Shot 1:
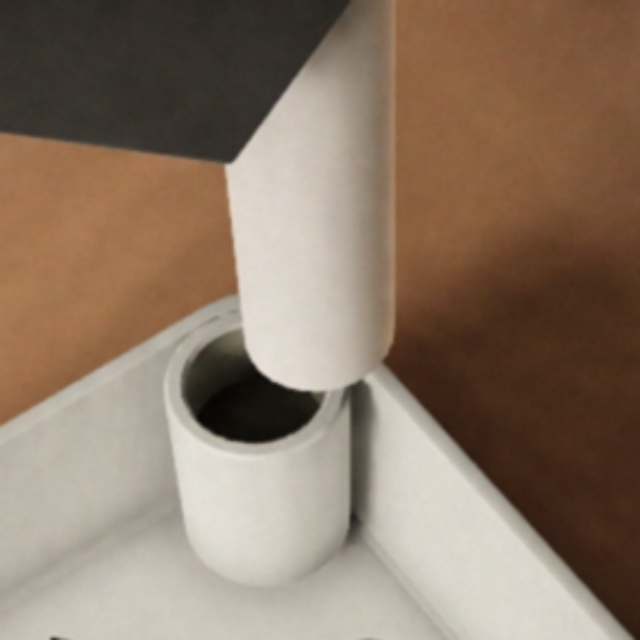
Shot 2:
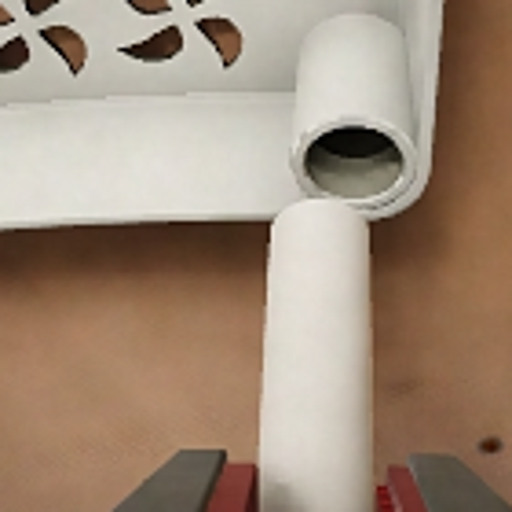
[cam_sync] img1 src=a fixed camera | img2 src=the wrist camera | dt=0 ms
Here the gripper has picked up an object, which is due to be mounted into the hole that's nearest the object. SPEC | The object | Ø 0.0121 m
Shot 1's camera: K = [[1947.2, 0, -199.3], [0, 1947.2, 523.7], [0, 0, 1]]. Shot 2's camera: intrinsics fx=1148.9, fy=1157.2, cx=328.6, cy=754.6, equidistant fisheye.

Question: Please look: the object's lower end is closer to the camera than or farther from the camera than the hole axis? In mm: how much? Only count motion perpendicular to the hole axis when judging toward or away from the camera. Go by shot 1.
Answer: closer, 1.4 mm
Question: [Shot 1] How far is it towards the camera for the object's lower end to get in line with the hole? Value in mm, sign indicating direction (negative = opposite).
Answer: -1.4
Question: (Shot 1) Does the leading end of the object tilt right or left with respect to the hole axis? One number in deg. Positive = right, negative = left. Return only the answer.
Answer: 0.8
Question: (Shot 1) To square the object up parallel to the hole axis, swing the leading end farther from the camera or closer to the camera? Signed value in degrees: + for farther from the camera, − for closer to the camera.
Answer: 0.7
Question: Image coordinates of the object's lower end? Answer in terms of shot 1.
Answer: (318, 332)
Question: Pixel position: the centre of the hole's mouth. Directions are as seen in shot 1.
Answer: (255, 381)
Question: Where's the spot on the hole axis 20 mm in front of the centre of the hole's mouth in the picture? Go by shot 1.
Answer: (244, 245)
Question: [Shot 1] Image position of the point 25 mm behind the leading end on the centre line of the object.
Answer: (307, 136)
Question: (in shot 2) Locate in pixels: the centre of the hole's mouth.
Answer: (354, 165)
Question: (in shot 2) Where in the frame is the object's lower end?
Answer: (320, 233)
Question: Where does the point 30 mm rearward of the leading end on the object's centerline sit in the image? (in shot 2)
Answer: (316, 420)
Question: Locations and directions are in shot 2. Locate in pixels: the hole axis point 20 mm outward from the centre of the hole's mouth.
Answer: (351, 274)
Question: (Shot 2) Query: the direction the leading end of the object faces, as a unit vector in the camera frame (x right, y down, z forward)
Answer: [0.01, -0.93, 0.36]
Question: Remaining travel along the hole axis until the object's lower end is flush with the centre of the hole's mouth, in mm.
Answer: 8.8 mm
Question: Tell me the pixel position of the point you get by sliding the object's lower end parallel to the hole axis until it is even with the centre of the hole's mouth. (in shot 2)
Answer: (322, 187)
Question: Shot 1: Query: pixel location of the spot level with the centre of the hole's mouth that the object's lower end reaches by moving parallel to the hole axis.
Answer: (320, 389)
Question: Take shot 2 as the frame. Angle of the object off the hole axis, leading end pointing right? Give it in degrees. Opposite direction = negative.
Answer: -1.0
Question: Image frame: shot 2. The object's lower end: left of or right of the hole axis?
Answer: left
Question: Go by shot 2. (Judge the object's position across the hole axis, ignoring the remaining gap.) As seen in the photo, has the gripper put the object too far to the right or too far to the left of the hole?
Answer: It has put it too far to the left.
